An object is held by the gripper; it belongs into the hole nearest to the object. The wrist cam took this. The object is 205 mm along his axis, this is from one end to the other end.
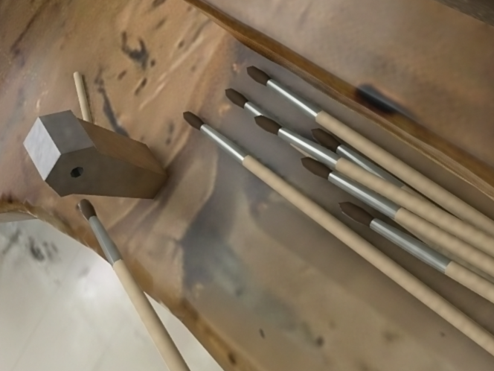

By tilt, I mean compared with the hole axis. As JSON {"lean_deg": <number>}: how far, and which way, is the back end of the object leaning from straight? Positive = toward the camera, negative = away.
{"lean_deg": 15}
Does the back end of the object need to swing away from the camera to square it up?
Yes
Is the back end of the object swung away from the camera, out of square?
No
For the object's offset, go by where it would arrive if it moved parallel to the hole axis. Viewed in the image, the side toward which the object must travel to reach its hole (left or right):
Right
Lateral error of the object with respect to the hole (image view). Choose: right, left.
Left
